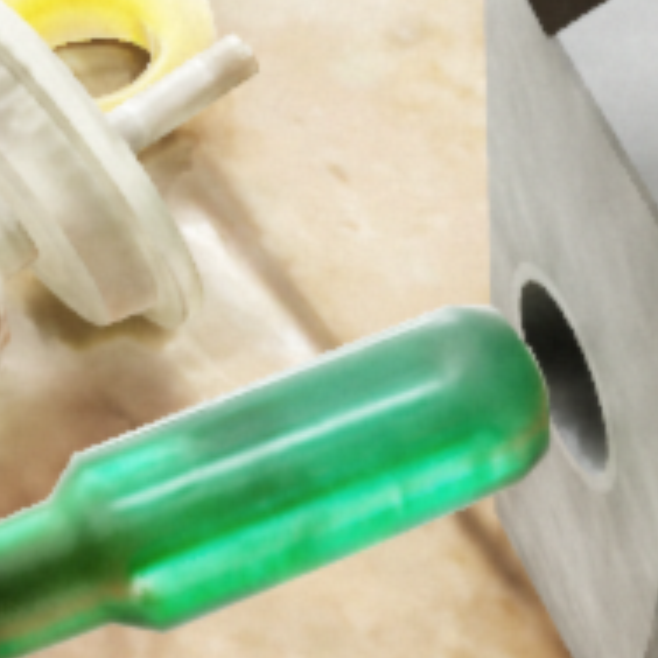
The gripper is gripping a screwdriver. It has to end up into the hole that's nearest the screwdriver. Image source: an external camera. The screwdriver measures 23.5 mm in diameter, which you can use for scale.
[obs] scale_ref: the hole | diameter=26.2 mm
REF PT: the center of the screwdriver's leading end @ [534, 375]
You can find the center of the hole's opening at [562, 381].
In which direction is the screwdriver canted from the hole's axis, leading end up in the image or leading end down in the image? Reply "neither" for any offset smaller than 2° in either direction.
neither
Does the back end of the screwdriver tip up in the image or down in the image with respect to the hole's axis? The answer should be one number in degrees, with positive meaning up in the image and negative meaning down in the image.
-0.7
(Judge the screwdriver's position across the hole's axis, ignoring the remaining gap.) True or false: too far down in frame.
False
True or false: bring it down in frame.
True
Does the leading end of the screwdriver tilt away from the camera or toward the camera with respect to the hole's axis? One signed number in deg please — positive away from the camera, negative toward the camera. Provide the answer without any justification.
+2.1
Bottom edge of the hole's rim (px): [598, 476]
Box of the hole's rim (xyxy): [519, 280, 607, 476]
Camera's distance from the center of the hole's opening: 20.3 cm
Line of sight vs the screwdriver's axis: 72.4°
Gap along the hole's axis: 4.0 mm
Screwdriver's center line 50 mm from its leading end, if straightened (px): [172, 516]
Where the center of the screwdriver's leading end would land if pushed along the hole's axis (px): [561, 364]
